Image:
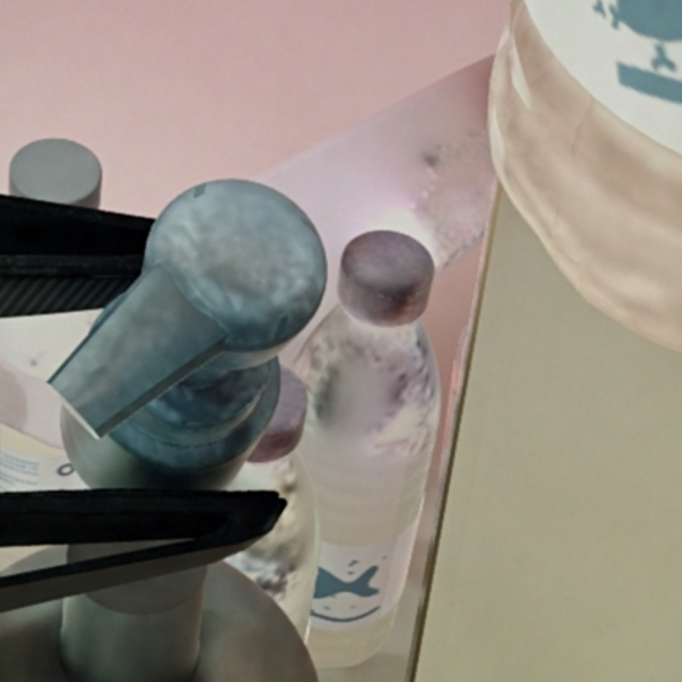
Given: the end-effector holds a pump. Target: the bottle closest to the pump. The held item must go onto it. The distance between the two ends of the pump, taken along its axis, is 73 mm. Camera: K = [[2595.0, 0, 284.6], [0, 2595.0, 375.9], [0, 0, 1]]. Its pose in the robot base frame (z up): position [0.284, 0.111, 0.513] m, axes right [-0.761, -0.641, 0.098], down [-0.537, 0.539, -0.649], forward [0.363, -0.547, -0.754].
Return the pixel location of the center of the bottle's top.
(137, 557)
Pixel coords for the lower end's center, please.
(154, 426)
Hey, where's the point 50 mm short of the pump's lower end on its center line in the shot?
(212, 312)
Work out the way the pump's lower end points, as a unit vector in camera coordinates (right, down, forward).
[-0.20, 0.33, 0.92]
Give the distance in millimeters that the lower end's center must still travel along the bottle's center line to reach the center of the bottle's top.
39 mm
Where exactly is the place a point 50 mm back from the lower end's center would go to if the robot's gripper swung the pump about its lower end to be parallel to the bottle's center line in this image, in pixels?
(176, 199)
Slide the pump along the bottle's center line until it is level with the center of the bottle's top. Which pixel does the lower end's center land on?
(140, 574)
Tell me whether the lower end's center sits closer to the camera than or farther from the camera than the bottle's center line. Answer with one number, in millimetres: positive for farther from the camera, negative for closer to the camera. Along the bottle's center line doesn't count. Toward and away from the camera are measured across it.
-3
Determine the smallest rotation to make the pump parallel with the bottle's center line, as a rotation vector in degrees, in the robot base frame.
[12, 18, 0]
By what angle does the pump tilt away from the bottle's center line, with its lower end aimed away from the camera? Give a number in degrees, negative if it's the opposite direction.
21
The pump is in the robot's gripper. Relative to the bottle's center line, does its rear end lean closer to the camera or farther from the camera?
closer
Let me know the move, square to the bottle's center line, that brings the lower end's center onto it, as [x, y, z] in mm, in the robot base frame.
[2.7, -2.3, 0.0]
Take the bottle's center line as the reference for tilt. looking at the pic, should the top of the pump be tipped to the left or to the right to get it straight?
left
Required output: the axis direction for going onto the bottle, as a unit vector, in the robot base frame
[0.00, 0.00, -1.00]
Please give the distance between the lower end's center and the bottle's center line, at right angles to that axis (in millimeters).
4 mm
